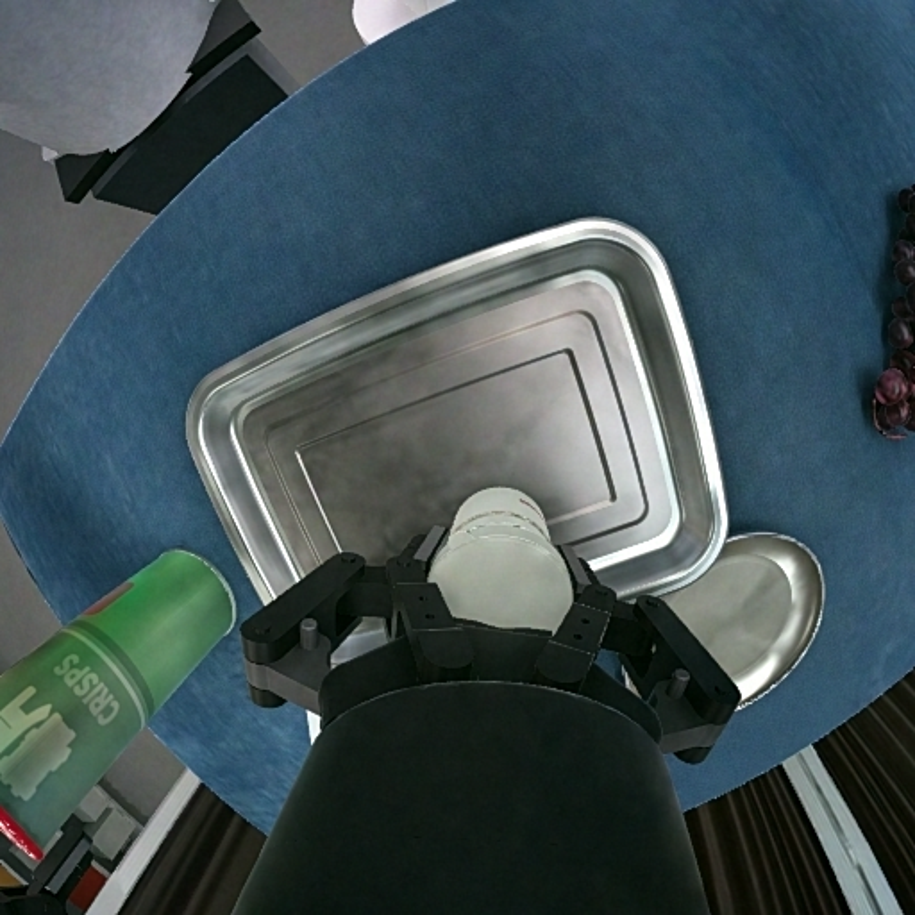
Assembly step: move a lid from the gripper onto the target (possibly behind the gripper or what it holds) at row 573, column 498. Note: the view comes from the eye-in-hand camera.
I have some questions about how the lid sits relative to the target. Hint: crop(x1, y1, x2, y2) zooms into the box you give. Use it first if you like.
crop(350, 470, 590, 710)
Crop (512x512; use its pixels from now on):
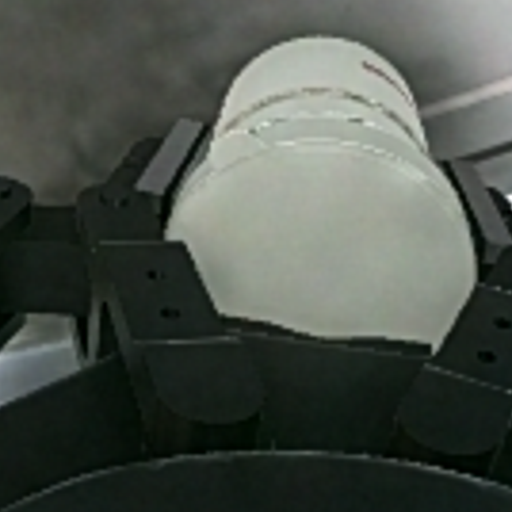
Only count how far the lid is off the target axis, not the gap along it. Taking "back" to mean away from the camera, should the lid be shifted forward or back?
back
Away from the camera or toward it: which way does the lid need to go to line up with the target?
away
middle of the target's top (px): (316, 221)
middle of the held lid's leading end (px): (317, 257)
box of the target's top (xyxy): [198, 111, 435, 319]
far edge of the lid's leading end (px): (313, 378)
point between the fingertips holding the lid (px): (318, 190)
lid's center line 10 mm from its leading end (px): (316, 287)
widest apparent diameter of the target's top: 237 px
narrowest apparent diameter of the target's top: 207 px
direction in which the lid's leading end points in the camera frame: [0.10, -0.23, 0.97]
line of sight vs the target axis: 28 degrees
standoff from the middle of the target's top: 16.9 mm
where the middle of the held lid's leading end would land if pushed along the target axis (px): (318, 212)
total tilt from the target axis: 1 degree
